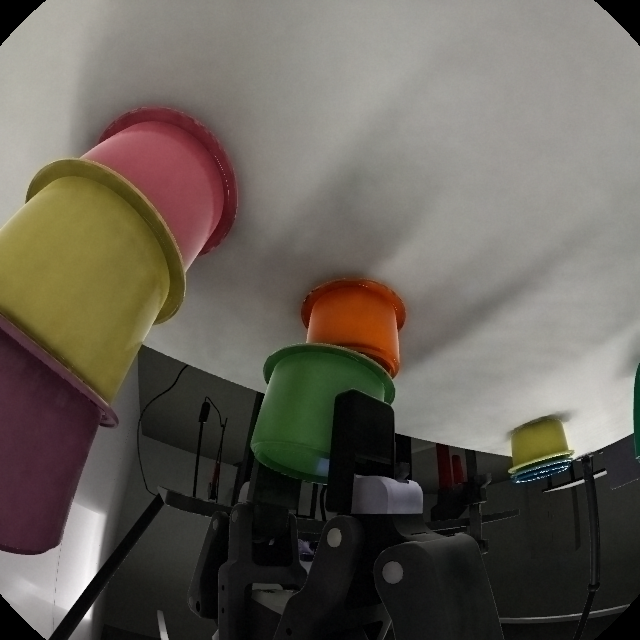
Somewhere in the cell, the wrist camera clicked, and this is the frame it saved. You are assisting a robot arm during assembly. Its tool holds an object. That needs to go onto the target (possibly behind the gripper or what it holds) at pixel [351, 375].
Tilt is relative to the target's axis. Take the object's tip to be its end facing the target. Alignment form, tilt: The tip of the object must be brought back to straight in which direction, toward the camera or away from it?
The tip must be brought back 5° toward the camera.
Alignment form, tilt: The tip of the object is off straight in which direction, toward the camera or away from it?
The tip is off straight by 5° away from the camera.
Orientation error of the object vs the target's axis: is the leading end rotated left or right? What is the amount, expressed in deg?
7° right
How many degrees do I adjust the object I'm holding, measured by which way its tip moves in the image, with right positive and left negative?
-7°
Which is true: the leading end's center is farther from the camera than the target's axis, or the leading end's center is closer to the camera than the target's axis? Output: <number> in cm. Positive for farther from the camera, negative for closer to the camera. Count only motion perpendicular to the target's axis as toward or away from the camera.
-0.07
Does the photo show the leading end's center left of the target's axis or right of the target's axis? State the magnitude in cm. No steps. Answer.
0.93 cm left
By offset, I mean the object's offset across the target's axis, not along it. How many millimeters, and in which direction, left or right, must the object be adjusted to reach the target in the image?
9.3 mm, right
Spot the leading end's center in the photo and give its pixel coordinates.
(328,385)
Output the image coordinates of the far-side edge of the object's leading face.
(327,414)
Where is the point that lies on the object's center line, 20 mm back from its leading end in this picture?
(318,428)
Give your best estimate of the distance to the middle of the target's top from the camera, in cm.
12.4 cm
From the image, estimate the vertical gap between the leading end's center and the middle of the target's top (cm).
0.58
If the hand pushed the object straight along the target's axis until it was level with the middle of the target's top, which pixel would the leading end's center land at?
(329,372)
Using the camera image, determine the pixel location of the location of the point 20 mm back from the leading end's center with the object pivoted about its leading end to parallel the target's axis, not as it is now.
(324,431)
